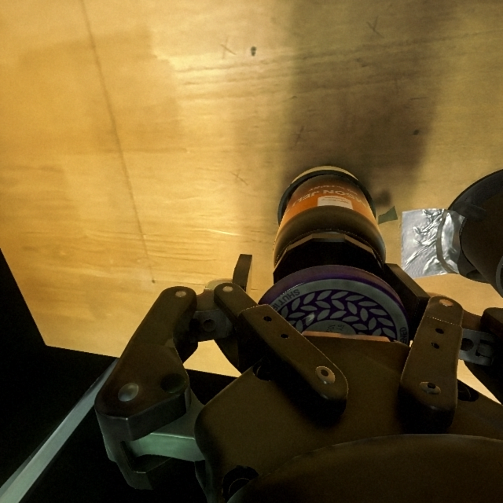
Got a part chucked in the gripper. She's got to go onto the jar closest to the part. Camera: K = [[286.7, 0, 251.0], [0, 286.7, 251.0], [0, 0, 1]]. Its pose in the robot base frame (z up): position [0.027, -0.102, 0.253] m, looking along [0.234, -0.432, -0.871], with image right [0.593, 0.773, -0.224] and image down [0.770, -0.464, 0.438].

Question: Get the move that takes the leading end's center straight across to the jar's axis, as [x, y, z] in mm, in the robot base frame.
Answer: [0.0, 0.8, 0.0]

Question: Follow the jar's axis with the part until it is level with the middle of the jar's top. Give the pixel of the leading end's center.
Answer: (325, 288)

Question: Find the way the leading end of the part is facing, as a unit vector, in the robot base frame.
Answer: [-0.06, -0.15, -0.99]

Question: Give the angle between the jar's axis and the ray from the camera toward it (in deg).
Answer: 33

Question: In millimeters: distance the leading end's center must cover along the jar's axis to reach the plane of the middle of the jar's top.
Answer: 35.0 mm

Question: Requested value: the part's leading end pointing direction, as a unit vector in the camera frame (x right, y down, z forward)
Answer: [0.07, -0.41, 0.91]

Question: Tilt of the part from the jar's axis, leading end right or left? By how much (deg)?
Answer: 9 deg left

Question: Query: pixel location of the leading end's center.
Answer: (325, 332)

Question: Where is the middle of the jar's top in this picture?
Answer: (327, 287)

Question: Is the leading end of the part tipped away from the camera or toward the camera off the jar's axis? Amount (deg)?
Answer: 1 deg away
